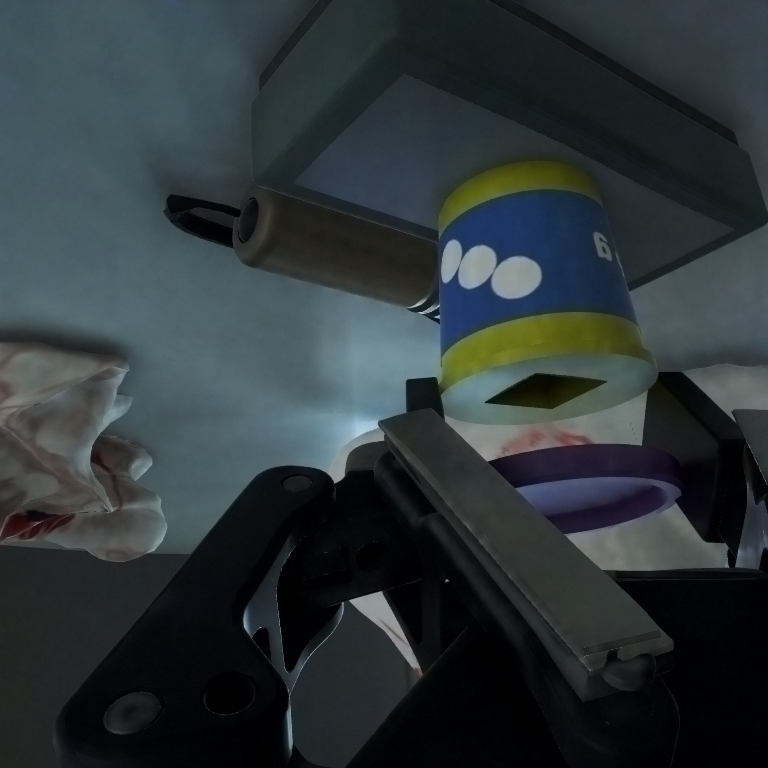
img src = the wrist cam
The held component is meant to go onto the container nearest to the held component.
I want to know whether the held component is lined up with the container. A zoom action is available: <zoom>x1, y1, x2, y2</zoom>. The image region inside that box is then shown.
<zoom>408, 250, 768, 610</zoom>
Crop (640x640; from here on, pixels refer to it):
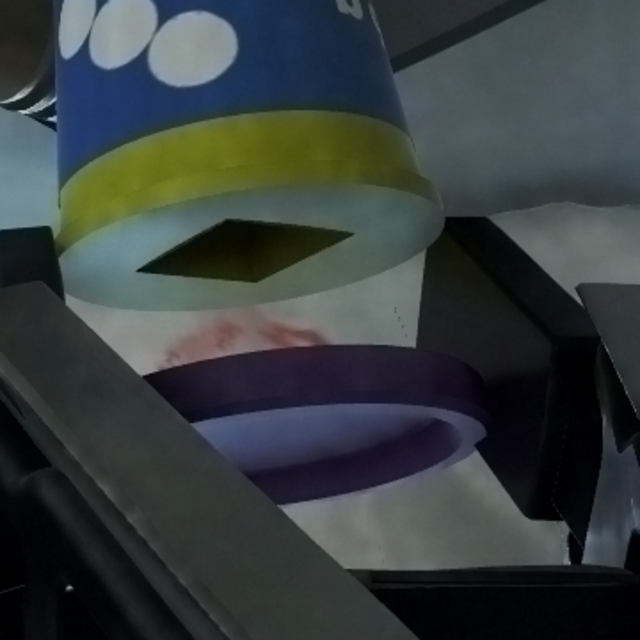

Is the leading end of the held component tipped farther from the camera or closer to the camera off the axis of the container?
Farther

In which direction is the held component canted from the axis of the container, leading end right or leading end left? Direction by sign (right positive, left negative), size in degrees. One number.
-1

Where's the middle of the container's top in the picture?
[243, 256]

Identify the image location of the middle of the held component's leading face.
[257, 417]

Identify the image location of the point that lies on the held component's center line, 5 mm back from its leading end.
[264, 458]

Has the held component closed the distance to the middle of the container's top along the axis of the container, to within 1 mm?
No

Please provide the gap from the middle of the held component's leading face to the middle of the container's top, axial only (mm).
20.1 mm

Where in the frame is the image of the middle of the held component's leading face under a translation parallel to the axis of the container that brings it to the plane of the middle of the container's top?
[234, 258]

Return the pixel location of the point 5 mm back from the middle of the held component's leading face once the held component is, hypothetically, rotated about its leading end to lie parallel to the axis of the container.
[263, 459]
